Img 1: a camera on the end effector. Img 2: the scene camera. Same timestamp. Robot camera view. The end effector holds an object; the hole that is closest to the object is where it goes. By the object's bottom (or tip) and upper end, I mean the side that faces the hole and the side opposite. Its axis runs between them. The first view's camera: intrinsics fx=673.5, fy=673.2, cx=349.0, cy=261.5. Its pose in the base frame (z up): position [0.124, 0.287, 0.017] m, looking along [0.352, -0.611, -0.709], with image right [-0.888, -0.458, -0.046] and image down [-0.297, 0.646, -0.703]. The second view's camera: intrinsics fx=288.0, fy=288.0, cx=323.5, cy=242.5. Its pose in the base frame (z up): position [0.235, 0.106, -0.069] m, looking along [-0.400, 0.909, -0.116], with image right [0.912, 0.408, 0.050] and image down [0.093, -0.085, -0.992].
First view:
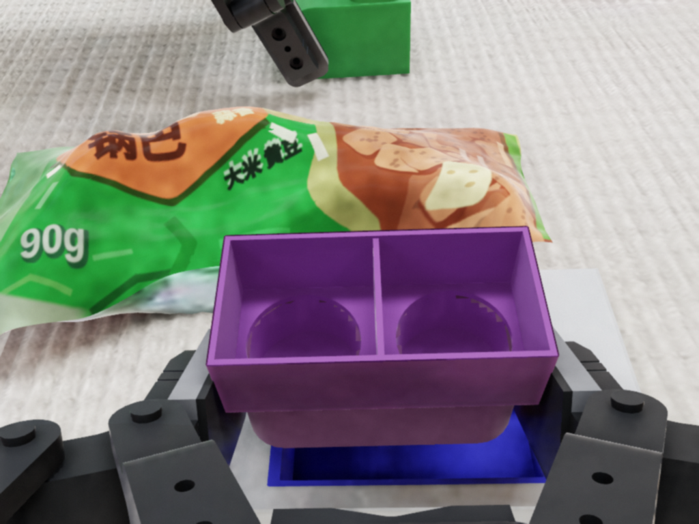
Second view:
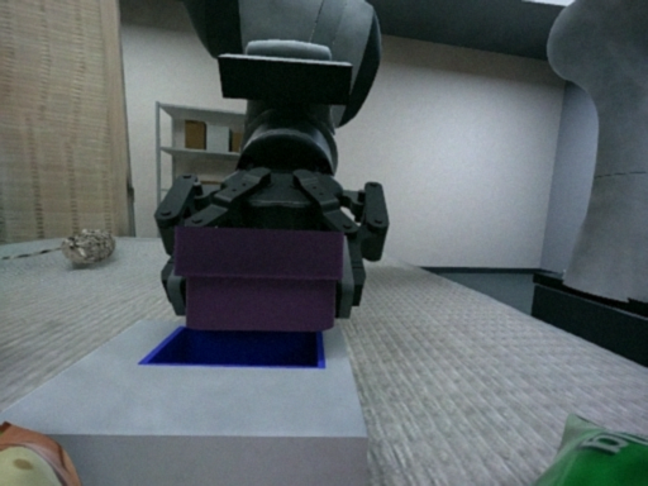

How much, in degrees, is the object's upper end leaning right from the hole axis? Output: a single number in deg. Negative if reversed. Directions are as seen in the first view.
0.9
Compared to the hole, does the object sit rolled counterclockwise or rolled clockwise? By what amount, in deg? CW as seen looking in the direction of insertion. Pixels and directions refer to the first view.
0.9° counterclockwise
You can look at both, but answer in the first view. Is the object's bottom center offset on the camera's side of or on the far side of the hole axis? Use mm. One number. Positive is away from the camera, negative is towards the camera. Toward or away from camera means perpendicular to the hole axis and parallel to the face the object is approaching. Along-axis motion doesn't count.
0.0
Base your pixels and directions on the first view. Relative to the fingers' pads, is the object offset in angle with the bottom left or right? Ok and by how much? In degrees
0.1° right
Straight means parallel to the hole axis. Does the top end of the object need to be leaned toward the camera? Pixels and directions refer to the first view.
No
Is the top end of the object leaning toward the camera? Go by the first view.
Yes
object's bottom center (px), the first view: [378, 389]
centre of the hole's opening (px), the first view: [413, 417]
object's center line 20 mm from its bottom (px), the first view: [378, 344]
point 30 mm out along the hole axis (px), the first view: [416, 342]
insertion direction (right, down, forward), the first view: [0.05, 0.70, 0.71]
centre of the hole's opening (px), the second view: [243, 344]
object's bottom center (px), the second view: [263, 320]
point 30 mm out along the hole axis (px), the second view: [244, 277]
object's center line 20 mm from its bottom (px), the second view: [265, 274]
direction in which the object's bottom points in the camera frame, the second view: [-0.03, 1.00, 0.02]
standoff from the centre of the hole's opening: 11.5 mm
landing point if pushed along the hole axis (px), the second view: [263, 345]
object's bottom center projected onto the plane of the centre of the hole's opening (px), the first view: [379, 416]
